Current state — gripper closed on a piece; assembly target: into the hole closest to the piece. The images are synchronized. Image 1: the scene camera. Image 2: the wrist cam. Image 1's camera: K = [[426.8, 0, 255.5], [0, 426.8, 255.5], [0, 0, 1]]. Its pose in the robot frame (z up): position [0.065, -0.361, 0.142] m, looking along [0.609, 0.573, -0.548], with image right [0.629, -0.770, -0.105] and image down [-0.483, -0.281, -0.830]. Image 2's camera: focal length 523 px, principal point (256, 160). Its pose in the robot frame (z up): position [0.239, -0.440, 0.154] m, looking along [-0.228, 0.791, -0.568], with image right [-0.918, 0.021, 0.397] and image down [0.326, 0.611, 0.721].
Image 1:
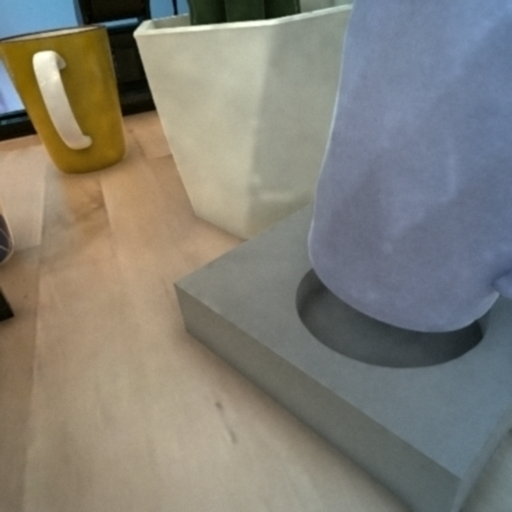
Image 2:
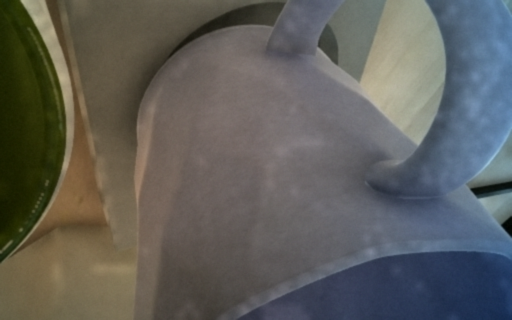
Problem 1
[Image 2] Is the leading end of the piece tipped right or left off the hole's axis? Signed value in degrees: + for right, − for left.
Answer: 4

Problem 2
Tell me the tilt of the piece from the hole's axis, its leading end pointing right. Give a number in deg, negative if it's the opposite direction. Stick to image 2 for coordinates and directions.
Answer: 4

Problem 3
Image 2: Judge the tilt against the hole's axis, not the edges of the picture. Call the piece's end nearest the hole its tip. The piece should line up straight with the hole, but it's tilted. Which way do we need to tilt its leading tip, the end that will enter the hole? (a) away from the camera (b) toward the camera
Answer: b

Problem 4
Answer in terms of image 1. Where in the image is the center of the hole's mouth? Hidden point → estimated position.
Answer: (387, 297)

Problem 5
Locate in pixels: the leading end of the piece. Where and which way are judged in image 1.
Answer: (393, 268)

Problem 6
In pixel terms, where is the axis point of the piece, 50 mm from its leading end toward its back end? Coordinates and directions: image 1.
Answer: (447, 147)

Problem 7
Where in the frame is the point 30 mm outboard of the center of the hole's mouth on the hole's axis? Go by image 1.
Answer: (392, 231)

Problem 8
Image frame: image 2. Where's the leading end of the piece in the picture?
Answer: (241, 119)

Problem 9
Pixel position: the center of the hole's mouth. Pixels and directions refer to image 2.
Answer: (247, 93)

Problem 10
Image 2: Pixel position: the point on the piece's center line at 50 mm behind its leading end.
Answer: (283, 219)

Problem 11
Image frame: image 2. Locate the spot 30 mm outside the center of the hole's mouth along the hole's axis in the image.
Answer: (283, 153)

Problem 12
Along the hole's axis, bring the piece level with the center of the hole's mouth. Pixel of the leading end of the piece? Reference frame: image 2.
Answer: (231, 100)

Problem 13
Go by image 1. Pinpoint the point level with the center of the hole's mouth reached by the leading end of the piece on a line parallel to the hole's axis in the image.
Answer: (391, 287)

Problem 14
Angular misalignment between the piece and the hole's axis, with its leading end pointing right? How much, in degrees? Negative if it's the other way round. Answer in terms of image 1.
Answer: -16
